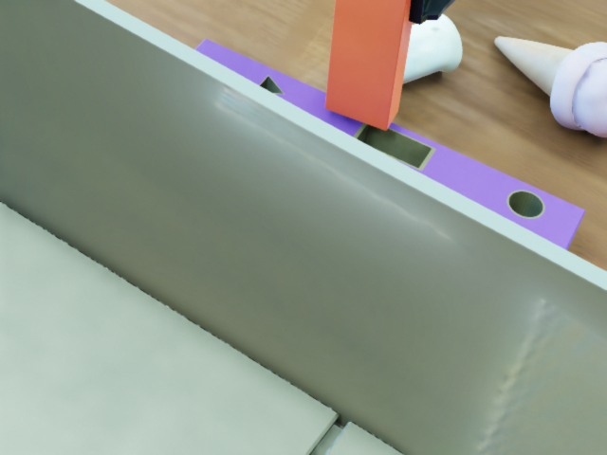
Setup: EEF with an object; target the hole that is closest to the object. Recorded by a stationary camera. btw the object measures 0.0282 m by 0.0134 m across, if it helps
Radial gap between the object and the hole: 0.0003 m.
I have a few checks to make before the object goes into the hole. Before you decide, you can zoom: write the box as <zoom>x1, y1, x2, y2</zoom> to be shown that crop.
<zoom>210, 0, 450, 240</zoom>
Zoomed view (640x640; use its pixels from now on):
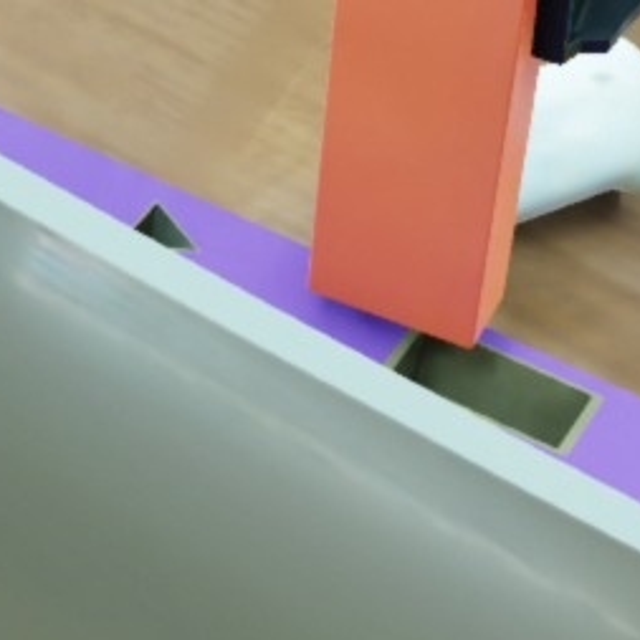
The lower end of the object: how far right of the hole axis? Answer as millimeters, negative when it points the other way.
-16.6
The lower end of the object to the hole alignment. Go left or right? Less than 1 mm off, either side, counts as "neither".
Right
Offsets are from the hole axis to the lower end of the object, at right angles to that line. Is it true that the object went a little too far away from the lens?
Yes
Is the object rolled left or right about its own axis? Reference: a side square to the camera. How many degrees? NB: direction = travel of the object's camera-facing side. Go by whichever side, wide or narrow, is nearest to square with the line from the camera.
Left, 17.8°
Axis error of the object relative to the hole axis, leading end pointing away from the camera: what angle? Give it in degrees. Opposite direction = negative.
+2.8
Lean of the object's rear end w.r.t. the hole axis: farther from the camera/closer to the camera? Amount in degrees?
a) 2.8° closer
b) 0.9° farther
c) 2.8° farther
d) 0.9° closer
a
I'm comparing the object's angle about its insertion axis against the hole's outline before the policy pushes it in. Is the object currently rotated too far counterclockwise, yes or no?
Yes.
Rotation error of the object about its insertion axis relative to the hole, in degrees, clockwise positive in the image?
-2.8
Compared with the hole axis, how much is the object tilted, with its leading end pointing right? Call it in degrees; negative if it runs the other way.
+4.1
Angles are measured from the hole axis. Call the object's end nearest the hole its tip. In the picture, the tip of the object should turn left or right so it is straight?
left
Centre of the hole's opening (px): [491, 384]
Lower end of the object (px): [404, 294]
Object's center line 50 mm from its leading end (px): [436, 48]
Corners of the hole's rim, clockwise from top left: [428, 321], [593, 396], [557, 449], [390, 372]
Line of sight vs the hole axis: 47.1°
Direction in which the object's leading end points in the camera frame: [-0.05, 0.64, 0.77]
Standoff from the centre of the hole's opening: 4.1 mm
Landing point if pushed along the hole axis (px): [400, 313]
